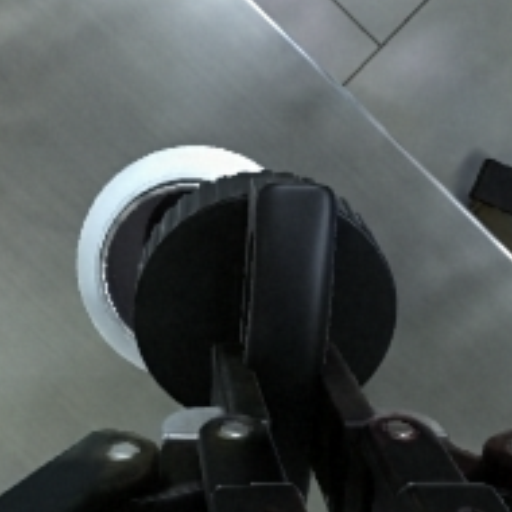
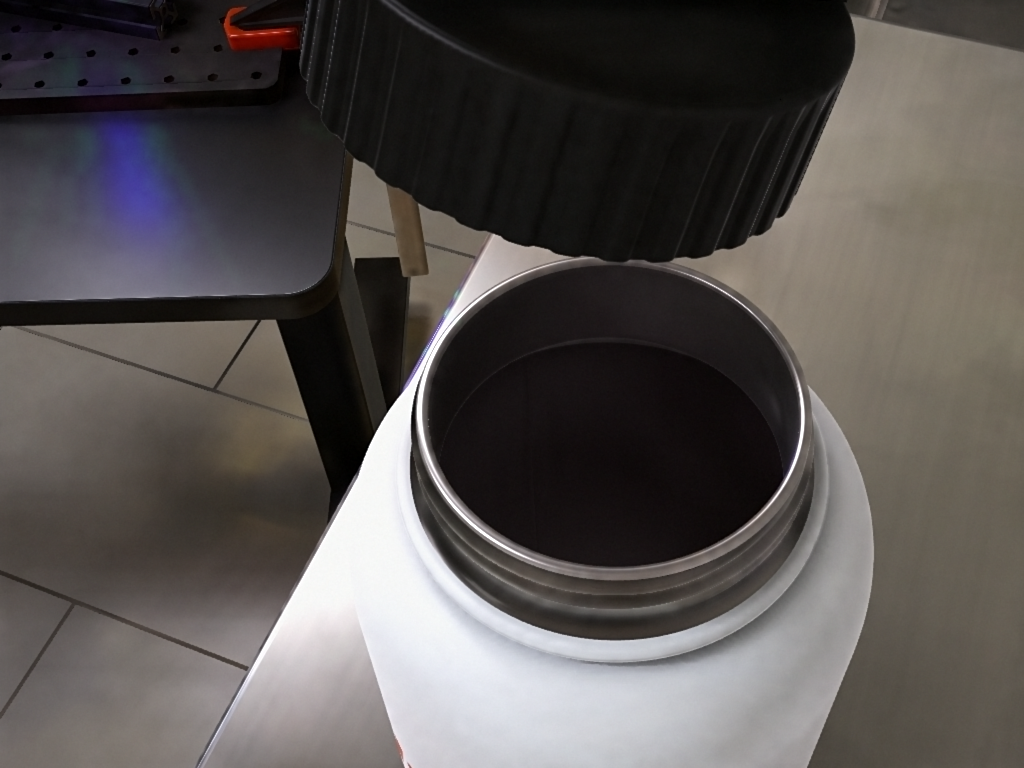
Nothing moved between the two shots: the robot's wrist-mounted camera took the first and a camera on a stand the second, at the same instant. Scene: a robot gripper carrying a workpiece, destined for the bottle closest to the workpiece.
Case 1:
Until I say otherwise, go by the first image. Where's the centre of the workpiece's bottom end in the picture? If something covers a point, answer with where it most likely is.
(258, 287)
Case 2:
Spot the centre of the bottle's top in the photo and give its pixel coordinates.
(187, 272)
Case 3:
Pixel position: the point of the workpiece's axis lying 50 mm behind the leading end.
(276, 379)
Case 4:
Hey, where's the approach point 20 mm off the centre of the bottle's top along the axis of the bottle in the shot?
(183, 277)
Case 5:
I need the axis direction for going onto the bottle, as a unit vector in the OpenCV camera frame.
[0.07, -0.09, 0.99]
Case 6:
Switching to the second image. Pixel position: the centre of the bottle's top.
(612, 400)
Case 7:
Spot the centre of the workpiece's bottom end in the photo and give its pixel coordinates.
(555, 99)
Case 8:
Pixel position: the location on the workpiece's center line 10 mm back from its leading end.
(575, 33)
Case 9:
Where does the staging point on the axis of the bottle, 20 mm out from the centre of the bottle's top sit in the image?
(615, 315)
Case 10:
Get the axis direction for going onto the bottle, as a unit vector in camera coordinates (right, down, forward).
[0.04, 0.59, 0.81]
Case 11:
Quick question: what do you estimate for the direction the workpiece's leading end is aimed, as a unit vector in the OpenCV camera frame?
[-0.23, 0.70, 0.67]
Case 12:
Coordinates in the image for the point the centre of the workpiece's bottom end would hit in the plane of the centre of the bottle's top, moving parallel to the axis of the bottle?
(559, 292)
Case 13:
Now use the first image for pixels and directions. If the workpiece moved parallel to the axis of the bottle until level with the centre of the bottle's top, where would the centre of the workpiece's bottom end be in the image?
(254, 276)
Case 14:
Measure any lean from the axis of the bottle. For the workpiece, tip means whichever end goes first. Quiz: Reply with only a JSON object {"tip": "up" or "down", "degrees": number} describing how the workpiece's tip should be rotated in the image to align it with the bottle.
{"tip": "down", "degrees": 18}
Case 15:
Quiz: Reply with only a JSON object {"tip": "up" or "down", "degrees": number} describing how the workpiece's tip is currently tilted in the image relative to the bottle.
{"tip": "up", "degrees": 18}
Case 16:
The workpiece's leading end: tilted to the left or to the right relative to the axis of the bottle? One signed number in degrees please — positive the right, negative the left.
-3
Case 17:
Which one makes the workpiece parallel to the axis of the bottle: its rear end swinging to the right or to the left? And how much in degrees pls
left, 3°
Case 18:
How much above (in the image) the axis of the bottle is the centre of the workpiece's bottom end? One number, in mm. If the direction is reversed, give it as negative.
-1
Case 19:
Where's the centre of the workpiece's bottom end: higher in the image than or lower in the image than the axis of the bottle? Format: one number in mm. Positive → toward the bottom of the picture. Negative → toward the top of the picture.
1
